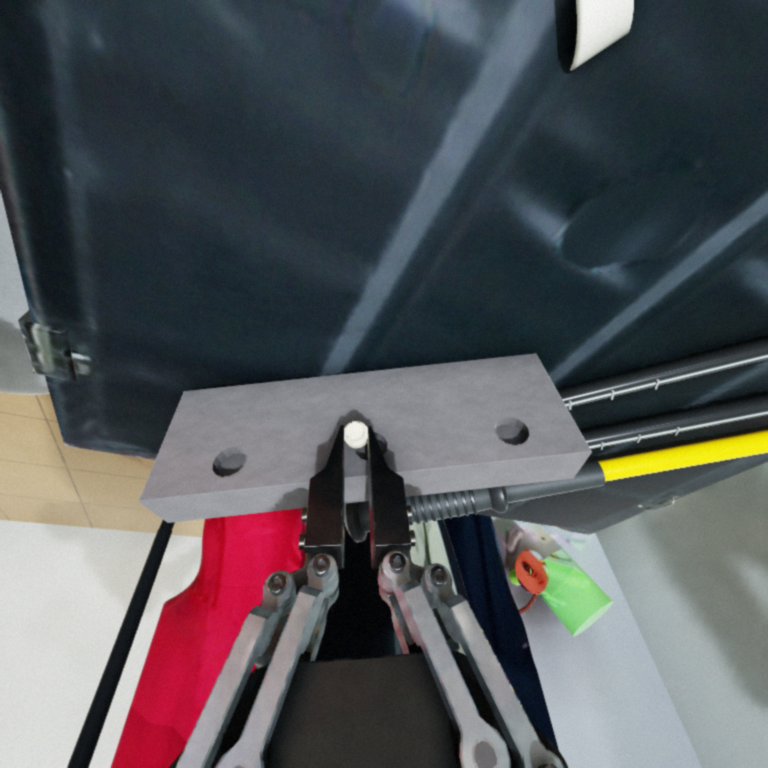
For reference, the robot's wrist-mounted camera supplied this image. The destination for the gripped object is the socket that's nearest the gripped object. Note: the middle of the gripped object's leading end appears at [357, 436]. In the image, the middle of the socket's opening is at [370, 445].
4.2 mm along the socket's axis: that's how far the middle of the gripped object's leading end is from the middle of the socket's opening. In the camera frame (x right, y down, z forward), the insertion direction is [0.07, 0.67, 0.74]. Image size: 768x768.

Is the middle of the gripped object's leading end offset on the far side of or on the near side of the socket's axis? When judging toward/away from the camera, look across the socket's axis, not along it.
Far side
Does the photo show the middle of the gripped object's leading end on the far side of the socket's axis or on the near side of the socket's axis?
Far side
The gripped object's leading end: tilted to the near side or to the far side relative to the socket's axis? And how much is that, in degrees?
19° to the far side
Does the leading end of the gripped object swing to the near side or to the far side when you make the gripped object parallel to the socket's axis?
Near side
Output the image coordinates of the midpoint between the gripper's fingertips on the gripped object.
[356, 425]
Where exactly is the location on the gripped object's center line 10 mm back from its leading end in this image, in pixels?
[354, 430]
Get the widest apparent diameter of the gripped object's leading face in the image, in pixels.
25
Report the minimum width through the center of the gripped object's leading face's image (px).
24
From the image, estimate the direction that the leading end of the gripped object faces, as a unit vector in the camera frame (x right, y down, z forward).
[0.04, 0.40, 0.92]
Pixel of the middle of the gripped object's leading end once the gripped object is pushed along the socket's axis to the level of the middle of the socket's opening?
[358, 441]
